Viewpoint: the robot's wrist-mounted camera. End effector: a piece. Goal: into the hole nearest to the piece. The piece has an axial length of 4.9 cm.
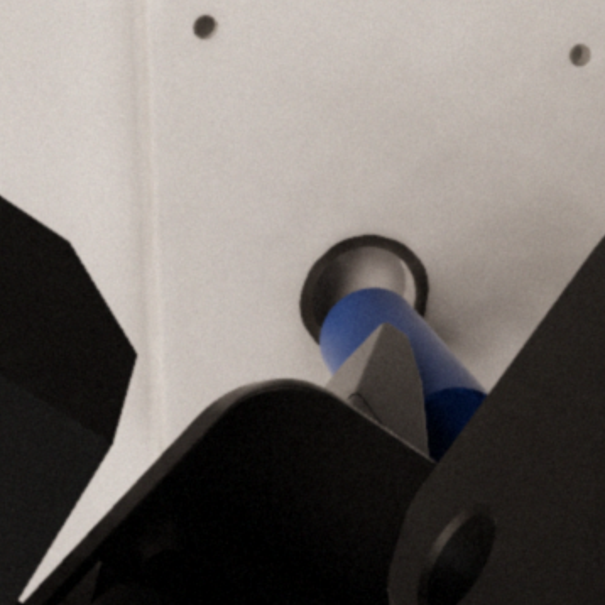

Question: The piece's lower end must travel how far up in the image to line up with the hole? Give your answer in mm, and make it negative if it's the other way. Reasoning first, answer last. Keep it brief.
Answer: Leading end at [369, 337], hole at [364, 299]
Gap along the axis ≈ 6.7 mm
Pushed straight in, it lands at [360, 324]
Its miss has a component of 25.3 px down in the image
Scale that way ≈ 6.05 px/mm
Offset = 25.3 / 6.05 = 4.2 mm
Answer: 4.2
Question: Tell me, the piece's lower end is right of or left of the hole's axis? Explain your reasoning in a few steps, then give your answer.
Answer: Leading end at [369, 337], hole at [364, 299]
Gap along the axis ≈ 6.7 mm
Pushed straight in, it lands at [360, 324]
Its miss has a component of 4.5 px left
Scale that way ≈ 6.11 px/mm
Offset = 4.5 / 6.11 = 0.7 mm
Answer: left
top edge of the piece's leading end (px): [369, 287]
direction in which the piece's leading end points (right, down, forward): [-0.31, -0.09, 0.95]
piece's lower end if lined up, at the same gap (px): [374, 310]
